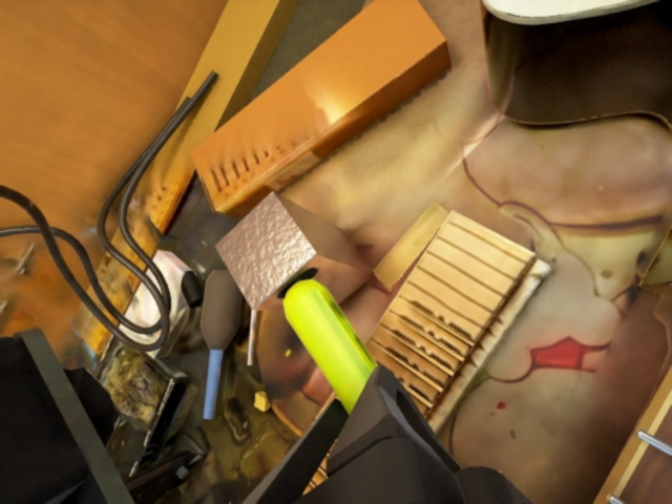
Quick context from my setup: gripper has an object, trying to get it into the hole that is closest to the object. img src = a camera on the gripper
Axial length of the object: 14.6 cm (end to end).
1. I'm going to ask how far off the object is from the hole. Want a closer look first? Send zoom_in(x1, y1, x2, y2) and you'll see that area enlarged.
zoom_in(230, 260, 400, 430)
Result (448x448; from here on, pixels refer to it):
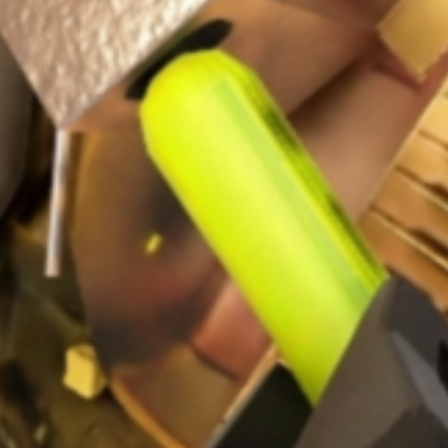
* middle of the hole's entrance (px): [179, 61]
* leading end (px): [174, 70]
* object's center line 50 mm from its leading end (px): [327, 301]
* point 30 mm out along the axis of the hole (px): [264, 191]
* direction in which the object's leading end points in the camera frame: [-0.55, -0.74, 0.38]
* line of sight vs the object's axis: 69 degrees
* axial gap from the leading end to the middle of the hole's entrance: 2.4 mm
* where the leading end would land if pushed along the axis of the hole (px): [167, 60]
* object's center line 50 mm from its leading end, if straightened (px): [326, 303]
